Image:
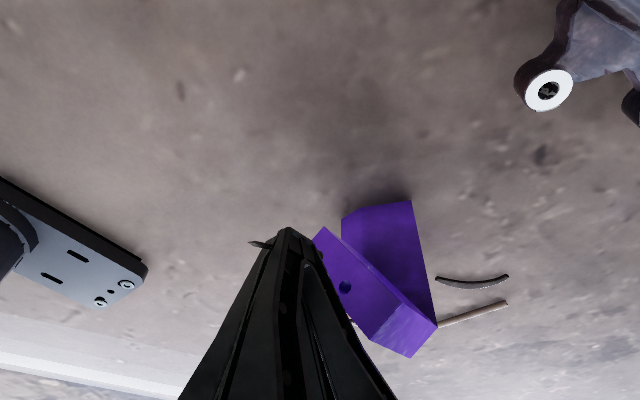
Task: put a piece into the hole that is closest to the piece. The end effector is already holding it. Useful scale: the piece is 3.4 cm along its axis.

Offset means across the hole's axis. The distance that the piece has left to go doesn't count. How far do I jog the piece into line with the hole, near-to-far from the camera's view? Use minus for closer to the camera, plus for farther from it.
+6 mm
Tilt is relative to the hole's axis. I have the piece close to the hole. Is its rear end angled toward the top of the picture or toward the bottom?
Bottom
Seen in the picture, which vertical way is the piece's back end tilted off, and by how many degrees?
Down, 12°
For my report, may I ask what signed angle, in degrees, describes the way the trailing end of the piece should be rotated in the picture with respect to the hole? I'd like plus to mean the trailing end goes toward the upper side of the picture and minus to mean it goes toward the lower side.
+12°
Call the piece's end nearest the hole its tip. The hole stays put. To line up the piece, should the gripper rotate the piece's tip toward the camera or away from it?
Rotate the tip 9° toward the camera.
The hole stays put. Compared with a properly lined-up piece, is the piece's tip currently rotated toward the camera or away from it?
The tip is rotated 9° away from the camera.
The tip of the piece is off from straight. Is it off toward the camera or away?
away
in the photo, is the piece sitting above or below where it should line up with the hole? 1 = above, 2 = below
1
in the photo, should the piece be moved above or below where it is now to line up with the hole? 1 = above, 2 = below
2
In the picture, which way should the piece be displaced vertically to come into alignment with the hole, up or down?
Down
